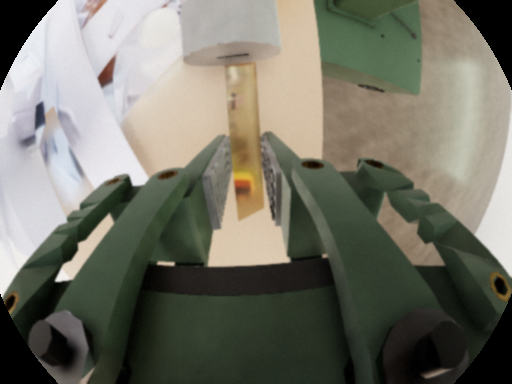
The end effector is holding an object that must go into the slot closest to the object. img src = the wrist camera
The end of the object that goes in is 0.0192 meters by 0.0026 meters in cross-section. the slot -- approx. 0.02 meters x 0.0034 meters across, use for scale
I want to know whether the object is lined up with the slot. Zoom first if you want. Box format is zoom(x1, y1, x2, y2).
zoom(160, 0, 330, 170)
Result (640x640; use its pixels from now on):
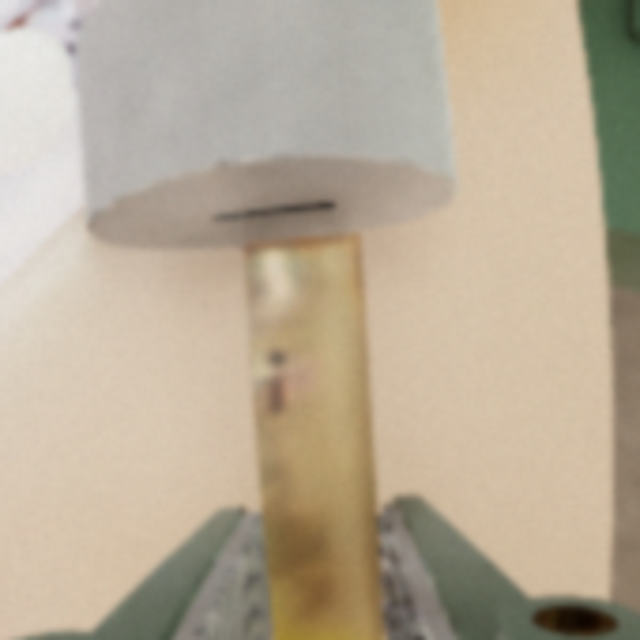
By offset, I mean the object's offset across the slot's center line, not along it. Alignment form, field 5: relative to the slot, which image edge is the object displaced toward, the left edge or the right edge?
Right edge
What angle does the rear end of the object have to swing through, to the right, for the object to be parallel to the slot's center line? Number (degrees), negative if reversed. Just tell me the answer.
1
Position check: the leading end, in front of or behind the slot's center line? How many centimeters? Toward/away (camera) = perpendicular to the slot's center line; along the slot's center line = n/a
Unclear from this view: probably between 0.80 cm in front and 0.40 cm behind. A closer look or another angle would help.
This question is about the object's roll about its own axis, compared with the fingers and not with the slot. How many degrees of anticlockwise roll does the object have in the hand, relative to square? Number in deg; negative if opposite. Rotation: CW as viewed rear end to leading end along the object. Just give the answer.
-13
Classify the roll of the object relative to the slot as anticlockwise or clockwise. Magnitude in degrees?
12° clockwise
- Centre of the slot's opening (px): (272, 210)
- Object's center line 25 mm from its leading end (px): (311, 381)
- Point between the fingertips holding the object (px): (323, 570)
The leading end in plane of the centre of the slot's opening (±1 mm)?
No
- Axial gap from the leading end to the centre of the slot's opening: 0.54 cm
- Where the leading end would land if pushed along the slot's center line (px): (298, 205)
